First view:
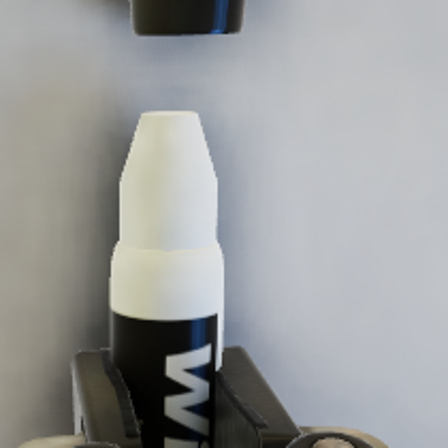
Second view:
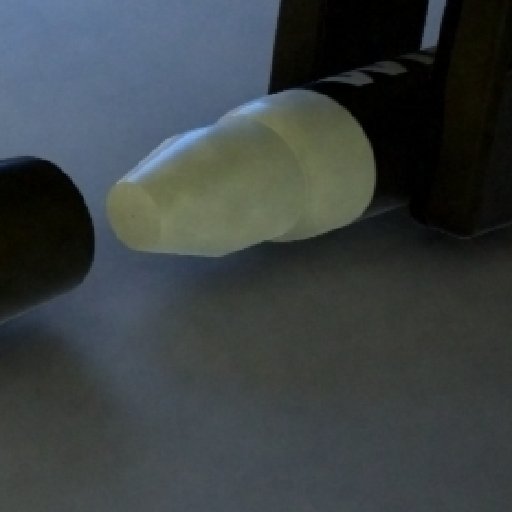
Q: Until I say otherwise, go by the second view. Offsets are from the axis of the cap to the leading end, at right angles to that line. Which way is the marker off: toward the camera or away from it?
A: Toward the camera, 1.4 mm.
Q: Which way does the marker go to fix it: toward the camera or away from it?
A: Away from the camera, 1.4 mm.
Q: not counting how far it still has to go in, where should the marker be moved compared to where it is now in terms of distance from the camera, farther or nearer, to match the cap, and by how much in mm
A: farther, 1.4 mm
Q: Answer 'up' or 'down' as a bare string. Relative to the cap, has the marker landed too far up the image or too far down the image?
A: down
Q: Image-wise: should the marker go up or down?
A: Up
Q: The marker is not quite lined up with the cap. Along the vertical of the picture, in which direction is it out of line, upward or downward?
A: Downward
